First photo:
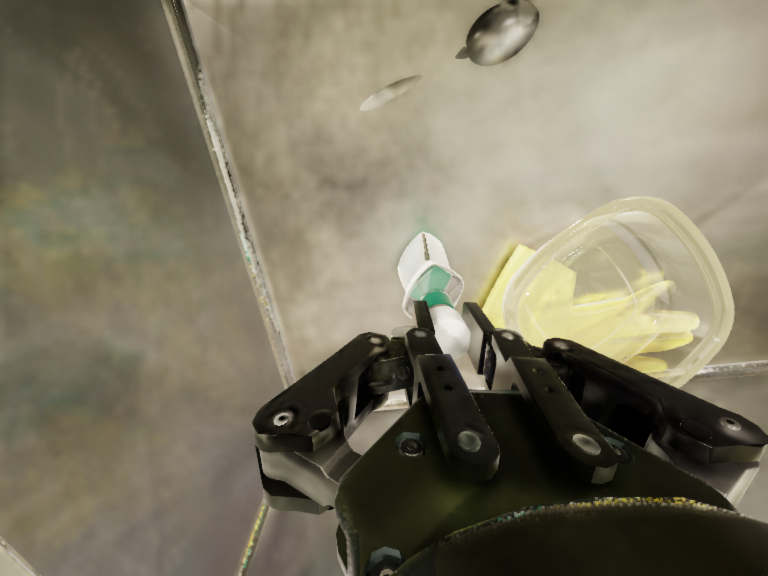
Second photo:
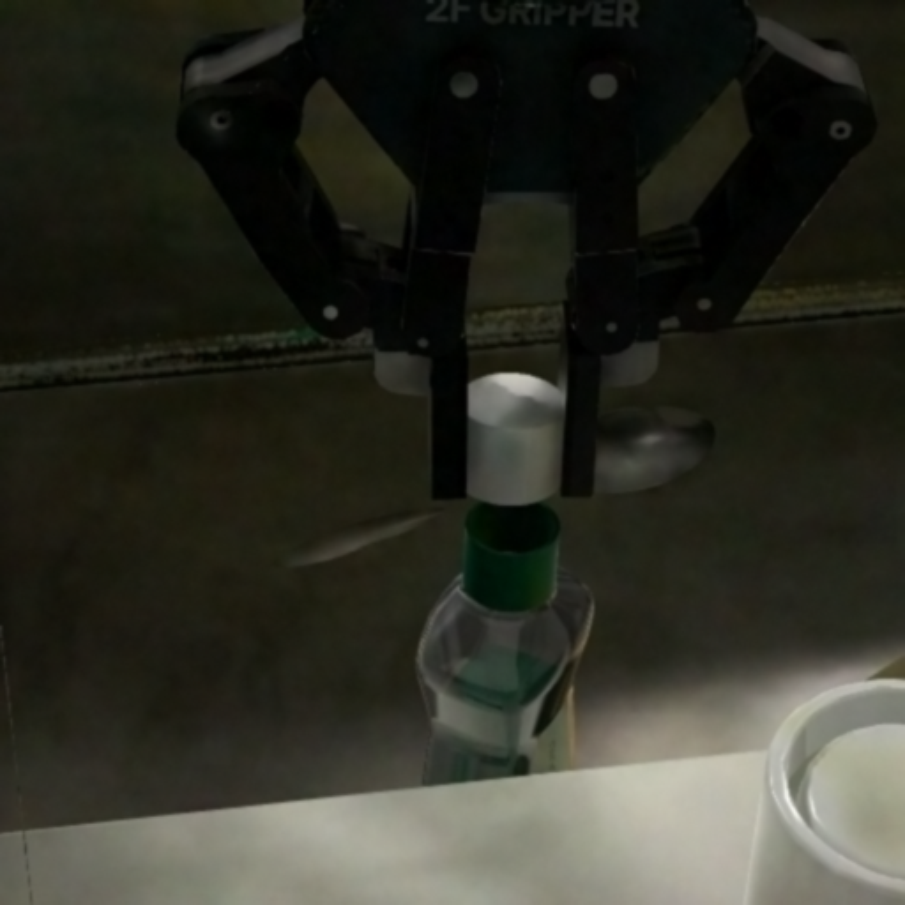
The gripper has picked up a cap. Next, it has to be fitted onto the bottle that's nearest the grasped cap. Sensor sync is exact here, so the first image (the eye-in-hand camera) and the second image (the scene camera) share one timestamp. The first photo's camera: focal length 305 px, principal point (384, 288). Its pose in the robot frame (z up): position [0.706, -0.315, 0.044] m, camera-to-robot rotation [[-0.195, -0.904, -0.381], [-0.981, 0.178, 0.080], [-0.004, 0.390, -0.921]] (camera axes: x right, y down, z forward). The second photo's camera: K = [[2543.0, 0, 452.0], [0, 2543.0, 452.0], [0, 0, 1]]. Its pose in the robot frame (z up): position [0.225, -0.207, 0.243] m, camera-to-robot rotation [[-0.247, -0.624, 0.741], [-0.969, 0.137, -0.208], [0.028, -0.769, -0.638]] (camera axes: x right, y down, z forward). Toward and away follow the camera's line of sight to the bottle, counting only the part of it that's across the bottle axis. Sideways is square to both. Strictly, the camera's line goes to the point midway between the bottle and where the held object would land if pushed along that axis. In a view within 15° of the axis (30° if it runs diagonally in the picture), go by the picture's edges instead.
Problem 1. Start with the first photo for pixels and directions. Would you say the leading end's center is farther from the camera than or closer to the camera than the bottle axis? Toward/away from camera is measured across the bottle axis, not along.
Closer
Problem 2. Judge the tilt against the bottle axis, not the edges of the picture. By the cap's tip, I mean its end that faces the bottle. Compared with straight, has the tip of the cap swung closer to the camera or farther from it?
farther
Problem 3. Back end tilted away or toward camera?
toward
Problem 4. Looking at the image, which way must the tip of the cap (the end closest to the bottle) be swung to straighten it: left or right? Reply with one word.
right
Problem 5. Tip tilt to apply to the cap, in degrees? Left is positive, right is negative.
-3°
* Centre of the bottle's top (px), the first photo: (440, 317)
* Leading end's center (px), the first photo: (441, 325)
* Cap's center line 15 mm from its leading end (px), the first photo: (447, 337)
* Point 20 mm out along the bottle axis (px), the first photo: (446, 336)
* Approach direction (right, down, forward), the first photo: [0.00, -0.39, 0.92]
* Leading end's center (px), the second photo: (508, 475)
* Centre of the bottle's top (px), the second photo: (512, 524)
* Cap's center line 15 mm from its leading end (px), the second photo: (511, 415)
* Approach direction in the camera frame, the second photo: [-0.03, 0.77, 0.64]
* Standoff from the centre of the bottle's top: 12 mm
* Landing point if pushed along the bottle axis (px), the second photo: (505, 518)
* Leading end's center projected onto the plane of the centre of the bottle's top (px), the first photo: (438, 315)
